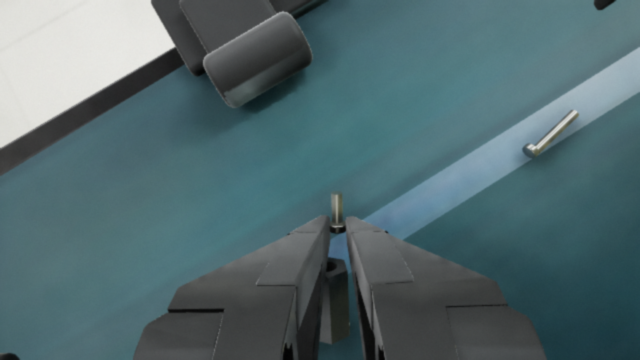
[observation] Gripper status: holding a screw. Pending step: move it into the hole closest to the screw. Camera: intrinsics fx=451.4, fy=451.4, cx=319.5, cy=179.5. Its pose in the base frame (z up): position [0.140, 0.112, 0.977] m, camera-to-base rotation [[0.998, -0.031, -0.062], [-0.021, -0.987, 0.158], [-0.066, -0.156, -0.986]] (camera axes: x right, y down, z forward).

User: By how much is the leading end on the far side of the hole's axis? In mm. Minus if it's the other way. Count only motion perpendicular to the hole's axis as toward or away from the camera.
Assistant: 8
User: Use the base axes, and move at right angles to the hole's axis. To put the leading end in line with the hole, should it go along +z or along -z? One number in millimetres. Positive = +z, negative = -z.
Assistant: 7
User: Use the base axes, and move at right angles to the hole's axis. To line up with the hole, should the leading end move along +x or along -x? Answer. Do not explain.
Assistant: -x
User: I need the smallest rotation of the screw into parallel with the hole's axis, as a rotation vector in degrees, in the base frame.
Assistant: [0, 0, 1]
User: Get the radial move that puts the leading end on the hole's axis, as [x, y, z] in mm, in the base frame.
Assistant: [-4.4, -3.7, 7.4]
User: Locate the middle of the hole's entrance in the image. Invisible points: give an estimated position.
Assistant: (326, 266)
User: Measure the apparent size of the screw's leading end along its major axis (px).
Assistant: 18 px
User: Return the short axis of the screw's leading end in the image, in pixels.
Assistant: 8 px
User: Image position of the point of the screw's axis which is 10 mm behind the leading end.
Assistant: (337, 204)
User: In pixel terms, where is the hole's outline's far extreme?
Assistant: (326, 261)
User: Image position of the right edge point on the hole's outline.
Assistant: (337, 266)
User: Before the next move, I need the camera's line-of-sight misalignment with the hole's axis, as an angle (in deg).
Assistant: 62°
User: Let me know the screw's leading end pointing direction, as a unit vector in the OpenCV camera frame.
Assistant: [0.04, 0.95, 0.30]
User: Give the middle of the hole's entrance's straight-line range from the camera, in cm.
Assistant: 16.4 cm
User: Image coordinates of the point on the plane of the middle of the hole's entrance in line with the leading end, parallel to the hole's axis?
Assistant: (339, 255)
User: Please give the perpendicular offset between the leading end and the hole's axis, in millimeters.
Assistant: 9 mm
